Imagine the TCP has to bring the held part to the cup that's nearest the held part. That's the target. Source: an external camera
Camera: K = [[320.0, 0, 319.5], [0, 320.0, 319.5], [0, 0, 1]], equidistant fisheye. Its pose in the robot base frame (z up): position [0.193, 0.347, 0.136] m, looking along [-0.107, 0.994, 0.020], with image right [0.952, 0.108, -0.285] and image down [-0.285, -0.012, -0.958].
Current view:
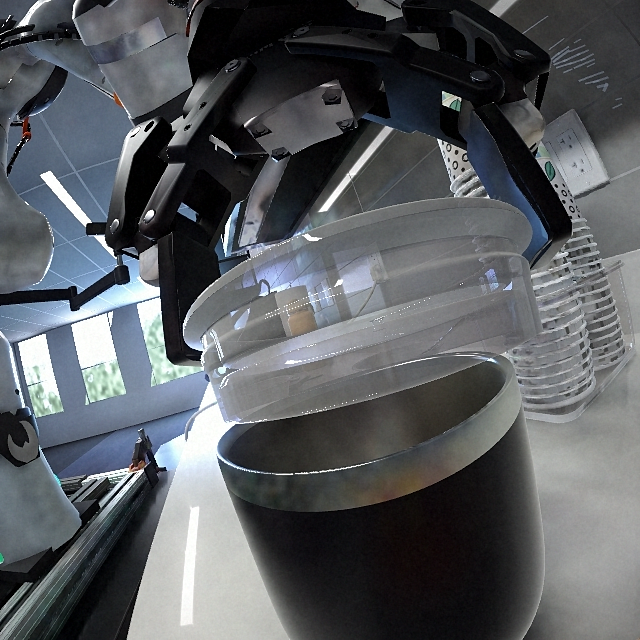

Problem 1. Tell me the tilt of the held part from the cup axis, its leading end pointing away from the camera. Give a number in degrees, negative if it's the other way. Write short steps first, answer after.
If it were straight, the held part would be seen about 78° from end-on
It's seen about 86° from end-on
Its top leans 86 - 78 = 8° away from the camera, so its leading end points toward the camera
So: -8
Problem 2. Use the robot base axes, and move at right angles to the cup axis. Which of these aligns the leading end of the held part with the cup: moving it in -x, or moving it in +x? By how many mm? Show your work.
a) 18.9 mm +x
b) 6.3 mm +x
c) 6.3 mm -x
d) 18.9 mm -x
Move right ≈ -6.2 mm, along [1.00, 0.01, 0.00]
Move away from the camera ≈ 11.1 mm, along [-0.01, 1.00, 0.00]
x: -6.2 × 1.0 + 11.1 × -0.01 = -6.3 mm
So: c
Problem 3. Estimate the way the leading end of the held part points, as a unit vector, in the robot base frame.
[0.00, -0.14, -0.99]
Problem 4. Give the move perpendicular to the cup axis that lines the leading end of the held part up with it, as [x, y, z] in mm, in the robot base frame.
[-6.4, 11.0, 0.0]
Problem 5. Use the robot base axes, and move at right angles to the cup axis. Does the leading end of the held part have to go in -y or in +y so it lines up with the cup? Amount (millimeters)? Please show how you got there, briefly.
Move right ≈ -6.2 mm, along [1.00, 0.01, 0.00]
Move away from the camera ≈ 11.1 mm, along [-0.01, 1.00, 0.00]
y: -6.2 × 0.01 + 11.1 × 1.0 = 11.0 mm
So: 11.0 mm +y
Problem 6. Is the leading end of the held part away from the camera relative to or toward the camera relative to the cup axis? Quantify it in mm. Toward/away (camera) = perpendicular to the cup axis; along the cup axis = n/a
11.1 mm toward
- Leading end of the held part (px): [382, 376]
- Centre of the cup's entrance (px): [361, 398]
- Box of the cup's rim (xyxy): [224, 353, 506, 470]
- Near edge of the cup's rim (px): [368, 459]
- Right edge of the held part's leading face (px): [521, 330]
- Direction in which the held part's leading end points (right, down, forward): [0.26, 0.95, -0.16]
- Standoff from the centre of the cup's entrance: 6.3 mm
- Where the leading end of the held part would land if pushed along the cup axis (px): [389, 402]
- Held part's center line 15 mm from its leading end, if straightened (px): [363, 312]
